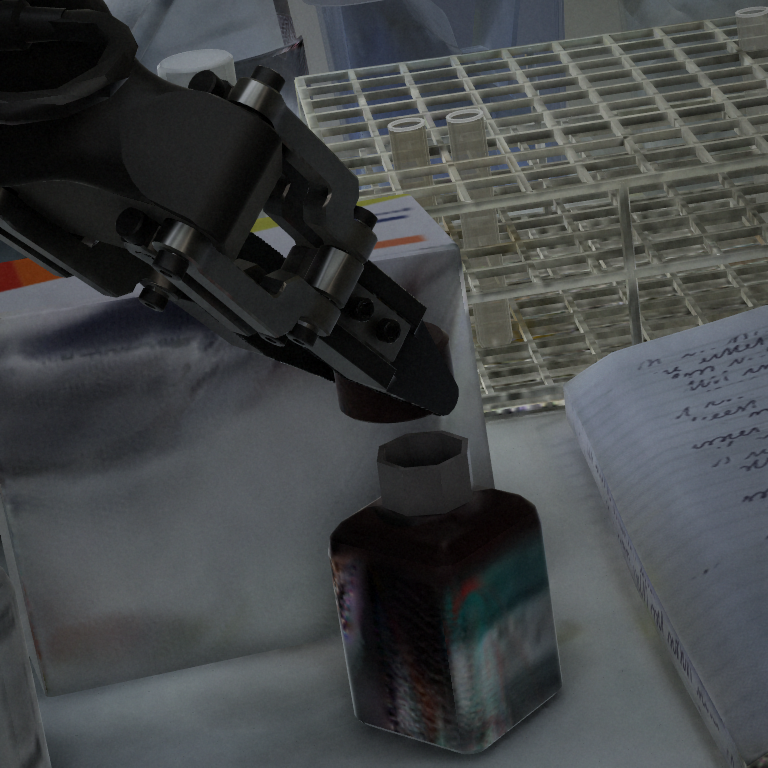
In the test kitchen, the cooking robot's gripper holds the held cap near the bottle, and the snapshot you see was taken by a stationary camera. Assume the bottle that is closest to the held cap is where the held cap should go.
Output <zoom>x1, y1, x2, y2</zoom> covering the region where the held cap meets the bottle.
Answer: <zoom>310, 310, 510, 510</zoom>
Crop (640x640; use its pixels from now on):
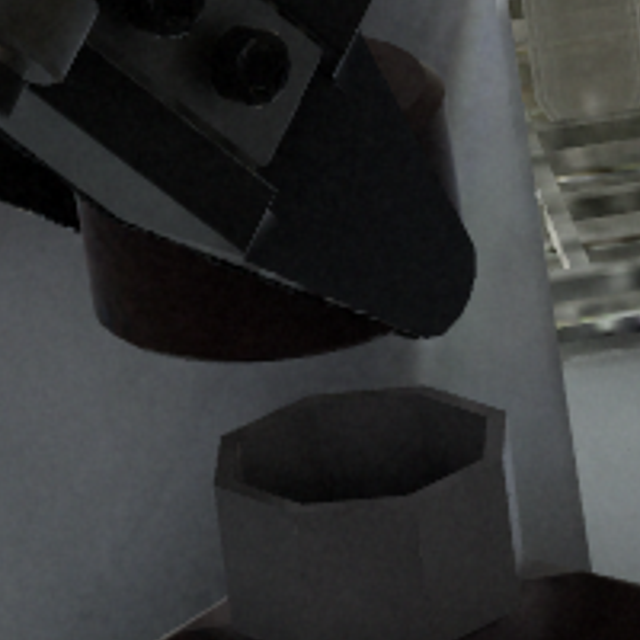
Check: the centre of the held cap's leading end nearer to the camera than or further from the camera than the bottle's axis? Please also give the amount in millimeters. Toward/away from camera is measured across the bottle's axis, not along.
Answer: 2.8 mm further
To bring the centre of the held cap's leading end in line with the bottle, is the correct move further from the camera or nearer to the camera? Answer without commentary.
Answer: nearer
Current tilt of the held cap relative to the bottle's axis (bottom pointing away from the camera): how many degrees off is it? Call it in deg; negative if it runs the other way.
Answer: 0
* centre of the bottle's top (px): [362, 448]
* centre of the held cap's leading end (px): [282, 290]
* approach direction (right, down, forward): [0.12, 0.92, 0.37]
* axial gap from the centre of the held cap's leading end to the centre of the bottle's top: 11.9 mm
